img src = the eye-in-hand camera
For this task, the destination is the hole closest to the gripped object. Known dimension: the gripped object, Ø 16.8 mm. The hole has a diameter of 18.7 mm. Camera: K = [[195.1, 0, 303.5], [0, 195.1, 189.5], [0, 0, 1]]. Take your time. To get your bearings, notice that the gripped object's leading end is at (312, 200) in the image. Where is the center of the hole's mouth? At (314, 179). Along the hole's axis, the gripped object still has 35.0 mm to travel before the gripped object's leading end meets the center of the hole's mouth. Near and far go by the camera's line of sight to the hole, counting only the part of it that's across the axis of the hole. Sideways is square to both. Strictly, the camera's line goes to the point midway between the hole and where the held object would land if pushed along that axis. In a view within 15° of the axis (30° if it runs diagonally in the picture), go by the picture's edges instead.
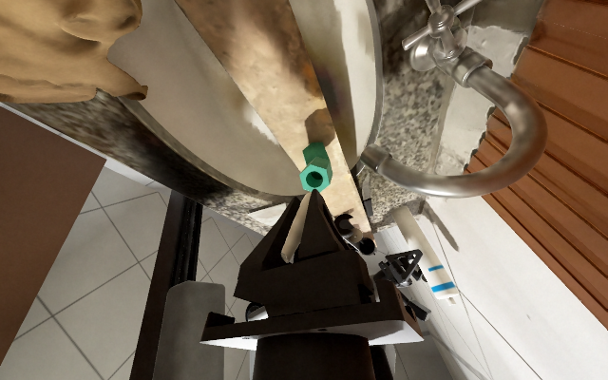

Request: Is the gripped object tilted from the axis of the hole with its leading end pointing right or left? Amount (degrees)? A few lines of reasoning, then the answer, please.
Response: Leading end at (312, 200)
50 mm back along its center line: (298, 228)
If it were straight, that would be at (300, 229)
The difference has a component of 1.6 px left
At about 1.44 px/mm, that's 1.6 / 1.44 = 1.1 mm
Its tail end leans asin(1.1 / 50) = 1° that way, so its leading end points right
So: 1° right

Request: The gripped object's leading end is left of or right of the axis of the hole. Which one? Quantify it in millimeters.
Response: 7.6 mm right

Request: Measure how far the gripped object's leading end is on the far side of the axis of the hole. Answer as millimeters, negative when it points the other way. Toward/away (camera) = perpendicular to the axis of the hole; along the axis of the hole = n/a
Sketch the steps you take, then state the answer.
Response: Leading end at (312, 200), hole at (314, 179)
Gap along the axis ≈ 35.0 mm
Pushed straight in, it lands at (318, 187)
Its miss has a component of 5.3 px farther from the camera
Scale that way ≈ 0.86 px/mm
Offset = 5.3 / 0.86 = 6.2 mm
So: 6.2

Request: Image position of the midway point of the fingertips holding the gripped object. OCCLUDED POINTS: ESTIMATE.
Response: (307, 196)

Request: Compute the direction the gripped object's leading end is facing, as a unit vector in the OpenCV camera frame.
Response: [0.23, -0.34, 0.91]
